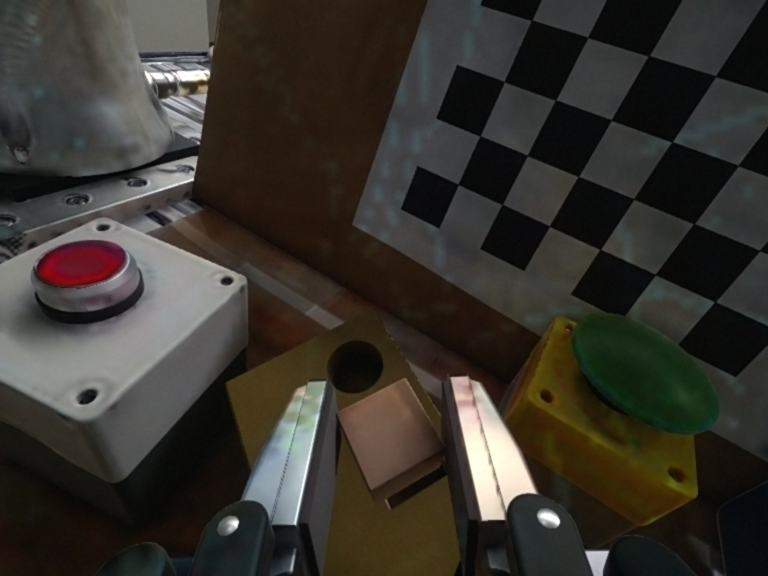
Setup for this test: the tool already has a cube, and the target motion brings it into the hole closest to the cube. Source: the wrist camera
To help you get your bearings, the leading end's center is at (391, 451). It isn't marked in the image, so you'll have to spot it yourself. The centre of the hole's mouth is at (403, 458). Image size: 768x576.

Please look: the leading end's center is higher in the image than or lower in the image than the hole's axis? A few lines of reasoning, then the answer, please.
Leading end at (391, 451), hole at (403, 458)
Gap along the axis ≈ 20.5 mm
Pushed straight in, it lands at (397, 467)
Its miss has a component of 8.6 px toward the bottom of the picture
Scale that way ≈ 3.38 px/mm
Offset = 8.6 / 3.38 = 2.5 mm
So: Lower
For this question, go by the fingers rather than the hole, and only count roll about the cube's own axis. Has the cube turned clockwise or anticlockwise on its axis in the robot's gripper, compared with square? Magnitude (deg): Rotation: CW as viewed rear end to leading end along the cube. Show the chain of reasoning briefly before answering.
Across its leading end, its midline runs from (358, 469) to (422, 433)
Square in the fingers, that would run from (355, 452) to (426, 450)
So it's rolled about 26° anticlockwise
So: 26 deg anticlockwise
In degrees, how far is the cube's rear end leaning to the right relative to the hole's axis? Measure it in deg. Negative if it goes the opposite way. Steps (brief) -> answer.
Leading end at (391, 451)
10 mm back along its center line: (390, 441)
If it were straight, that would be at (387, 441)
The difference has a component of 2.9 px to the right
At about 3.93 px/mm, that's 2.9 / 3.93 = 0.7 mm
Its rear end leans asin(0.7 / 10) = 4° that way, so its leading end points to the left
So: 4
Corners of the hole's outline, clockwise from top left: (359, 445), (415, 412), (450, 472), (390, 510)
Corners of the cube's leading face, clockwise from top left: (344, 435), (405, 403), (440, 467), (375, 505)
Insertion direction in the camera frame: [0.11, 0.59, 0.80]
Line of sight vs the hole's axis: 13 deg
